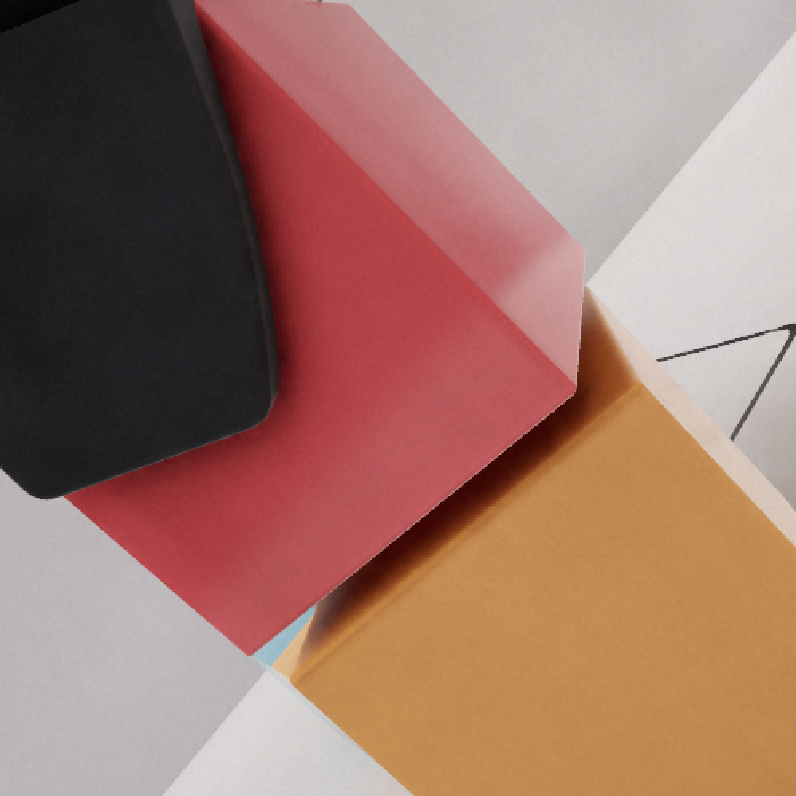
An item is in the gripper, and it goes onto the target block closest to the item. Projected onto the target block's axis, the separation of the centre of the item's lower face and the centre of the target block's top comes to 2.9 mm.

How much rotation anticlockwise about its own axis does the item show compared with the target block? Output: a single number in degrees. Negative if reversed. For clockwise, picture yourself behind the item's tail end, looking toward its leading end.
-10
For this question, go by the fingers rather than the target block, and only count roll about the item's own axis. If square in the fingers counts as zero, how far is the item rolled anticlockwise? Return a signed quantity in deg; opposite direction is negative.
-9
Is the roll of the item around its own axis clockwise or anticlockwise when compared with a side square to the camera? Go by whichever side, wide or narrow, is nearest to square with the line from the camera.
clockwise
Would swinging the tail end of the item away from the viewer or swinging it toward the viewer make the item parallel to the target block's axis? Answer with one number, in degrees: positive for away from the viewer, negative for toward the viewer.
-1
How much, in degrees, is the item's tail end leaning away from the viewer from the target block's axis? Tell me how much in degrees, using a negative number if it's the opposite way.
+1
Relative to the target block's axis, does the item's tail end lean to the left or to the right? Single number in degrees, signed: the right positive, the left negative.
-1
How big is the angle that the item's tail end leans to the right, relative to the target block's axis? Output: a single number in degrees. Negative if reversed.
-1
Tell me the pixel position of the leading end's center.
(442, 427)
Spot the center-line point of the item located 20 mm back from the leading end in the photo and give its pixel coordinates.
(303, 292)
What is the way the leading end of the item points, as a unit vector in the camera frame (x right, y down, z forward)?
[0.70, 0.70, 0.14]
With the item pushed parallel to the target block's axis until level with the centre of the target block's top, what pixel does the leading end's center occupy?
(461, 447)
